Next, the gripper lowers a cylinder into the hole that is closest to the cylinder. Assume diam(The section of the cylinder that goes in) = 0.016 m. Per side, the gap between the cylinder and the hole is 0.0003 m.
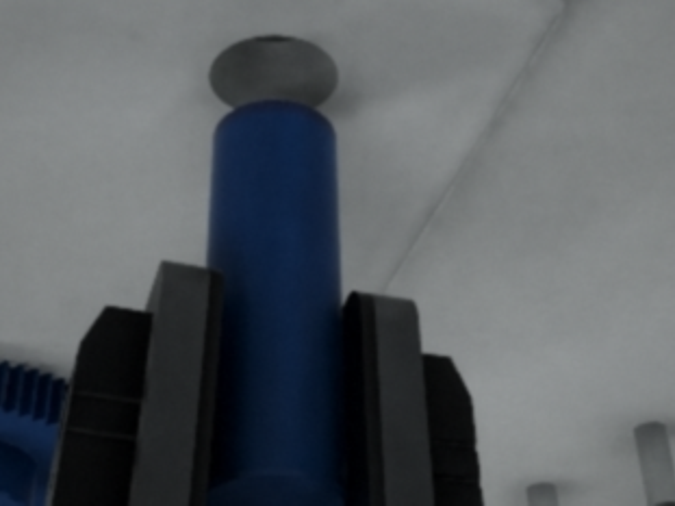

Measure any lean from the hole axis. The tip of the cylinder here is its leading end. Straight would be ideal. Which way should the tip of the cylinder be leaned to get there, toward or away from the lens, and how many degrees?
Toward the lens, 4.1°
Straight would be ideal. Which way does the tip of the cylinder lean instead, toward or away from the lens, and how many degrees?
Away from the lens, 4.1°
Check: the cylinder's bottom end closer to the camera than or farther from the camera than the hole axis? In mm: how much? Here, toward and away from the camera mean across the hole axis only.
farther, 2 mm
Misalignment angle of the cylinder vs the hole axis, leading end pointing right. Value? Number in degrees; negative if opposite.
0.7
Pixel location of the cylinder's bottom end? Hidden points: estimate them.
(275, 138)
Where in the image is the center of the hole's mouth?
(274, 78)
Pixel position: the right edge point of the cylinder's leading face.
(336, 139)
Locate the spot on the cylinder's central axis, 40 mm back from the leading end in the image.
(270, 420)
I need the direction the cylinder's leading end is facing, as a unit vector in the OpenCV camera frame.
[-0.04, -0.73, 0.68]
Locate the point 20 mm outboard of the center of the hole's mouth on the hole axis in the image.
(273, 205)
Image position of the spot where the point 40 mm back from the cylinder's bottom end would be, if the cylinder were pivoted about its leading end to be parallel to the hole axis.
(275, 432)
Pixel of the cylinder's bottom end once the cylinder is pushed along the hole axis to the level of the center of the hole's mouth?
(275, 87)
